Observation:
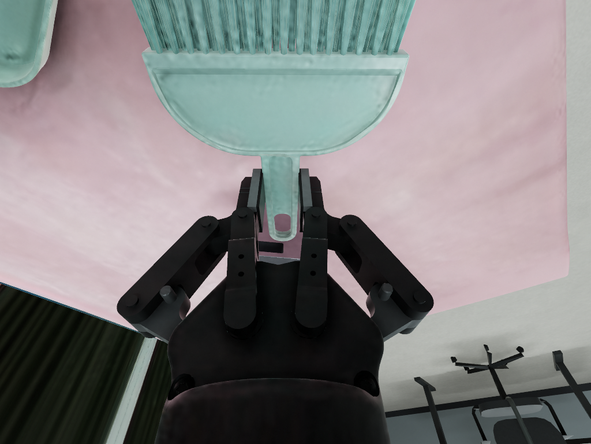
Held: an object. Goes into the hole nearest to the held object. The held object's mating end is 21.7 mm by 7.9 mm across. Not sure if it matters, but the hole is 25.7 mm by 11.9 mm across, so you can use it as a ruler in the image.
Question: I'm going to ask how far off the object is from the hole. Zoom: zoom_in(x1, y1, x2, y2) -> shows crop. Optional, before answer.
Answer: zoom_in(200, 180, 340, 320)
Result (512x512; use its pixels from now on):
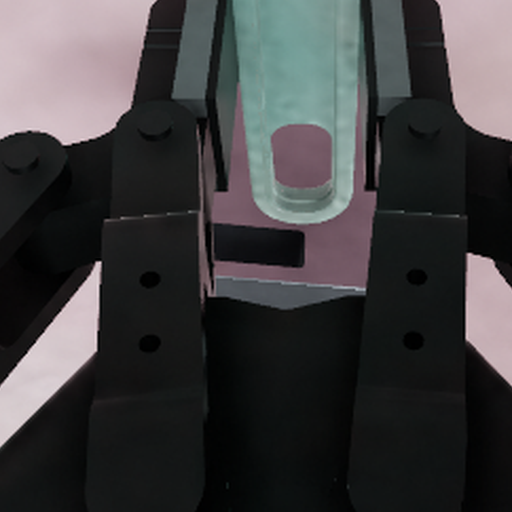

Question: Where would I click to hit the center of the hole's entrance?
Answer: [253, 244]

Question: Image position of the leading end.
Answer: [303, 212]

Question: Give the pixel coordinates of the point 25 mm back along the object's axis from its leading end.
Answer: [301, 132]

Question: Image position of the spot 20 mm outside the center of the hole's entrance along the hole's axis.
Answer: [261, 191]

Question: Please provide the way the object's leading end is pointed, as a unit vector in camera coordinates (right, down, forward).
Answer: [-0.01, 0.69, 0.72]

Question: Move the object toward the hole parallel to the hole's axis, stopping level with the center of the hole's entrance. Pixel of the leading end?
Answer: [288, 285]

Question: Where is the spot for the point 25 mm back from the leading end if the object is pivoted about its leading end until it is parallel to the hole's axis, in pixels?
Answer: [319, 133]

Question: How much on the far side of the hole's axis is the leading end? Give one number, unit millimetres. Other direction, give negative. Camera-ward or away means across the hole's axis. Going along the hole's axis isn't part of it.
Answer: -10.7

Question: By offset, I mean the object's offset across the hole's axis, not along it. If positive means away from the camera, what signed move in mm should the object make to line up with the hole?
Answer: +10.7 mm

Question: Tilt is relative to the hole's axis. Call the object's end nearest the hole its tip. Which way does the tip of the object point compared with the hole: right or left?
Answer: Right

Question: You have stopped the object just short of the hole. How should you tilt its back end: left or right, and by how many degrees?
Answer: Right, 9°

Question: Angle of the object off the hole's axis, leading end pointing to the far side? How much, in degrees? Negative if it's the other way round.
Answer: 1
